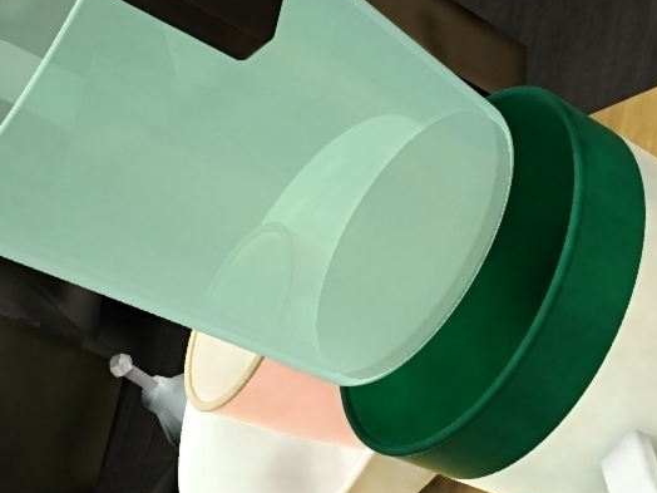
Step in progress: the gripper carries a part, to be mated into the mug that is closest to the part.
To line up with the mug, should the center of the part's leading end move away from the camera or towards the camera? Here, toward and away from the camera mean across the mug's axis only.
Towards
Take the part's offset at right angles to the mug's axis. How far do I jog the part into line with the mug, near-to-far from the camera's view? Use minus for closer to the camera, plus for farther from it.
-0.8 mm
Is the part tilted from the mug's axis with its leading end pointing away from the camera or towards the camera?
Towards
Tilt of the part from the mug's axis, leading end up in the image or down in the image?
Down
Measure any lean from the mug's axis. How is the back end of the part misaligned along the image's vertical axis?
Tilted up
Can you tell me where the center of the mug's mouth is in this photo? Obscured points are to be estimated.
(449, 266)
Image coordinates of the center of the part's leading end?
(414, 245)
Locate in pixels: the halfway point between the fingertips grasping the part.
(190, 116)
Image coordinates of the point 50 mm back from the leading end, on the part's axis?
(186, 113)
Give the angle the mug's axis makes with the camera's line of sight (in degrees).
62 deg
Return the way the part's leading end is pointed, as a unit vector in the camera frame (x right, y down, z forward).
[0.79, 0.44, 0.43]
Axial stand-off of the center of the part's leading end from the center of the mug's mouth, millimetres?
8.0 mm
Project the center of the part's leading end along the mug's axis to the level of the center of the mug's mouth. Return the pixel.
(448, 262)
